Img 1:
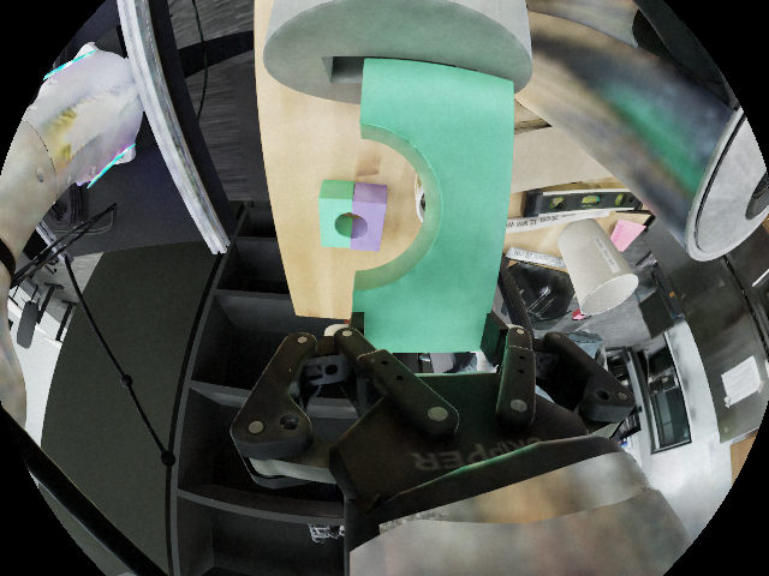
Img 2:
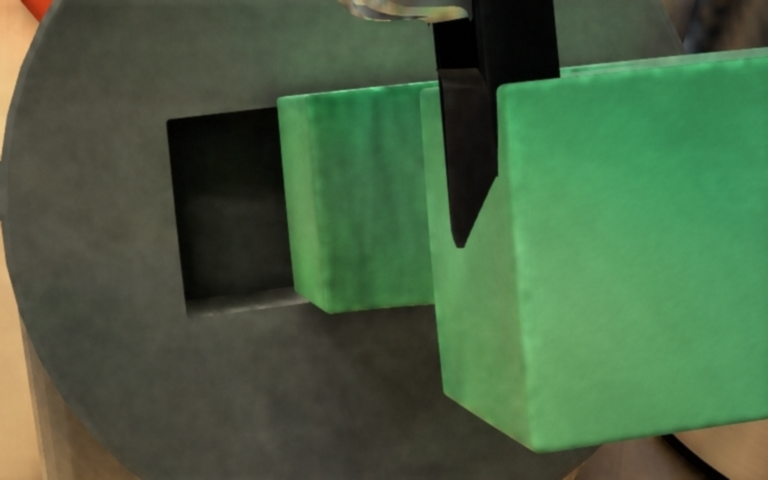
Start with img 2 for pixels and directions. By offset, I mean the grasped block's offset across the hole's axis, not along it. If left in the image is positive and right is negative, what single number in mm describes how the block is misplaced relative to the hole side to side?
-20 mm

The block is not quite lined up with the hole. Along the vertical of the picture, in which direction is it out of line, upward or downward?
Upward

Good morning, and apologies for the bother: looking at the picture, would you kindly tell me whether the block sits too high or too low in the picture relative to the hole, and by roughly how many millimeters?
Too high, by 4 mm
